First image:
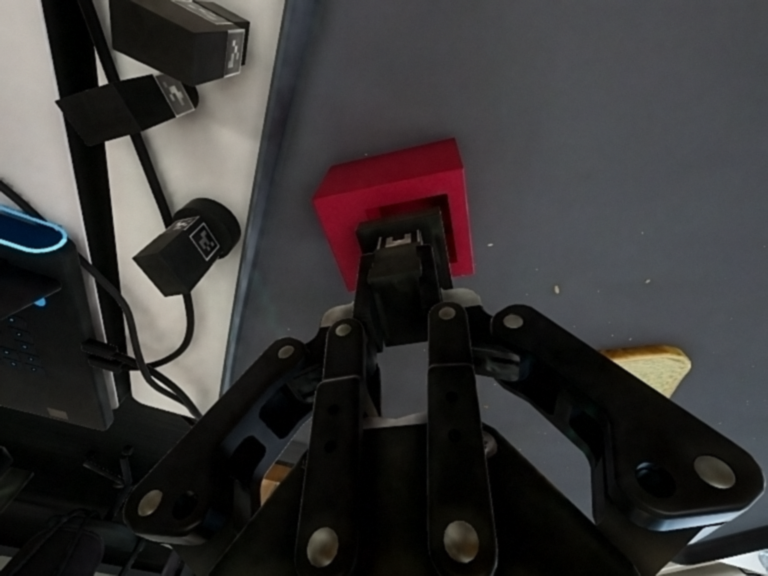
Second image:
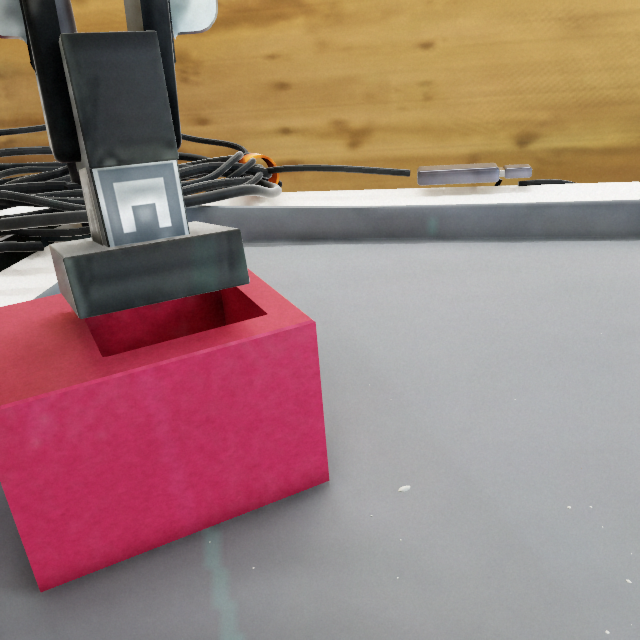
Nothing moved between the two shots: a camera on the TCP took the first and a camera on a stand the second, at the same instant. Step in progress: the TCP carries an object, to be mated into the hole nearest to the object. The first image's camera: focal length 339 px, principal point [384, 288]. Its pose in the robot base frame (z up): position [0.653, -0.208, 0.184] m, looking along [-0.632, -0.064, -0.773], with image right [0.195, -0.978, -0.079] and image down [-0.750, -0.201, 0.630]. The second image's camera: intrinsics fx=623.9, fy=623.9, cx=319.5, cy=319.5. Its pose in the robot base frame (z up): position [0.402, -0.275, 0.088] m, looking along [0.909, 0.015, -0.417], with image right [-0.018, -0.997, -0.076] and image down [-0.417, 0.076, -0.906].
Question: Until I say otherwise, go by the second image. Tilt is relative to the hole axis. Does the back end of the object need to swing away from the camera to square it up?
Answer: No
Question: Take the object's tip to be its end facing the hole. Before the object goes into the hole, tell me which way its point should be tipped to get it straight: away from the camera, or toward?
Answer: Away
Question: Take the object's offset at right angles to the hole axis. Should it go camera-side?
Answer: No.
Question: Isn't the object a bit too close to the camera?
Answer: Yes
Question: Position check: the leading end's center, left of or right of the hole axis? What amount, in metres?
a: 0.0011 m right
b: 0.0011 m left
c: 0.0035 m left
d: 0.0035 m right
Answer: c
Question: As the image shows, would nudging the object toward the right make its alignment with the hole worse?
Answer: No
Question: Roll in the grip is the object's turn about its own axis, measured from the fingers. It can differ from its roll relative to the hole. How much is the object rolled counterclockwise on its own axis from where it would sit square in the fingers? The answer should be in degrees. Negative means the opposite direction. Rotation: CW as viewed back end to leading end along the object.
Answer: 1
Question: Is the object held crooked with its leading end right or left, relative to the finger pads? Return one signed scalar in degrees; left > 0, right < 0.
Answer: -1
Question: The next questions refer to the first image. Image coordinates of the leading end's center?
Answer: [406, 250]
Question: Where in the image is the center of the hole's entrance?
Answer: [413, 237]
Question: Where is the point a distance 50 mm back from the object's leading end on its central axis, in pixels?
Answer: [403, 298]
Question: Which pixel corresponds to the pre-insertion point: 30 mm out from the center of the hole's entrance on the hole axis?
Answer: [412, 269]
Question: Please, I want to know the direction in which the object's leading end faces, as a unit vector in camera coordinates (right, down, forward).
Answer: [0.08, -0.49, 0.87]
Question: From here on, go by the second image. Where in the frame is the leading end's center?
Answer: [149, 289]
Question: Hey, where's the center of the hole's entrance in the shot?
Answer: [166, 307]
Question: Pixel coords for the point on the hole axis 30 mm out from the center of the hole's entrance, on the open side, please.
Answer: [146, 200]
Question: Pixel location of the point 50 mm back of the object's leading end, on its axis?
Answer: [111, 90]
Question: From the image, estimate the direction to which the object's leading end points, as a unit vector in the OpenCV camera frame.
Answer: [0.12, 0.96, 0.26]
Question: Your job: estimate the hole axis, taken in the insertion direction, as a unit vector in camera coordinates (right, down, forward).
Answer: [0.08, 0.91, 0.42]
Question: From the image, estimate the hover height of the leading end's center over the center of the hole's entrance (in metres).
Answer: 0.0074 m
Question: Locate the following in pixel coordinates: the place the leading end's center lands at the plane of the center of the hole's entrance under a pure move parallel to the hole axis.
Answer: [155, 315]
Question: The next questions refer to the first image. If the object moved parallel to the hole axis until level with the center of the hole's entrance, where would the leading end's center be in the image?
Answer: [407, 243]
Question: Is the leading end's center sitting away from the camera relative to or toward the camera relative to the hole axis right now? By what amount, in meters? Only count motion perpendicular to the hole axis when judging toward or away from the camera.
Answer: Away, 0.0040 m
